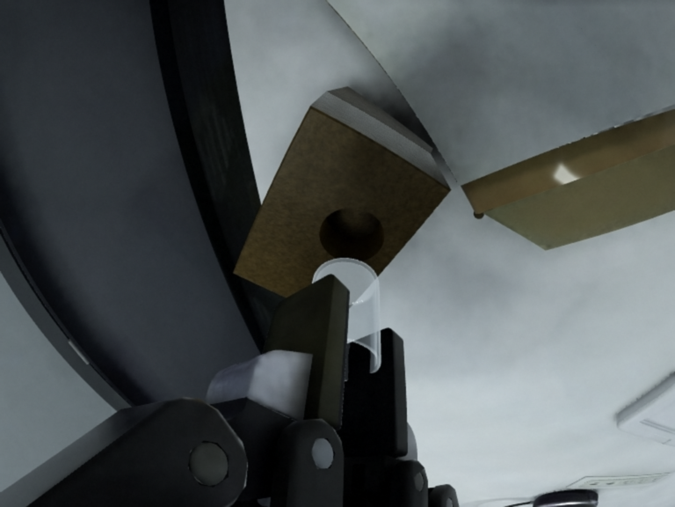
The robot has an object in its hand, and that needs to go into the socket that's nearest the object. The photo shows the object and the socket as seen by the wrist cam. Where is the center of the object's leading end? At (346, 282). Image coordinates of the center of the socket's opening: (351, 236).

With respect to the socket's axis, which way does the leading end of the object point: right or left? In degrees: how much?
right, 0.2°
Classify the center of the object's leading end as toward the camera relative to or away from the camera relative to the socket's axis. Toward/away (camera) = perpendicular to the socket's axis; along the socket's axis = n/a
away
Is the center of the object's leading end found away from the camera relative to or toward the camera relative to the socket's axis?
away
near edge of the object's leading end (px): (348, 256)
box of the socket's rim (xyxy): [319, 208, 384, 262]
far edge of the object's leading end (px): (344, 304)
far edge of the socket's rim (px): (349, 262)
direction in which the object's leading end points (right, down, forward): [0.09, -0.61, 0.78]
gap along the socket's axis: 24.2 mm
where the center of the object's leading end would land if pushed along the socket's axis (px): (350, 241)
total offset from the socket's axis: 2.2 mm
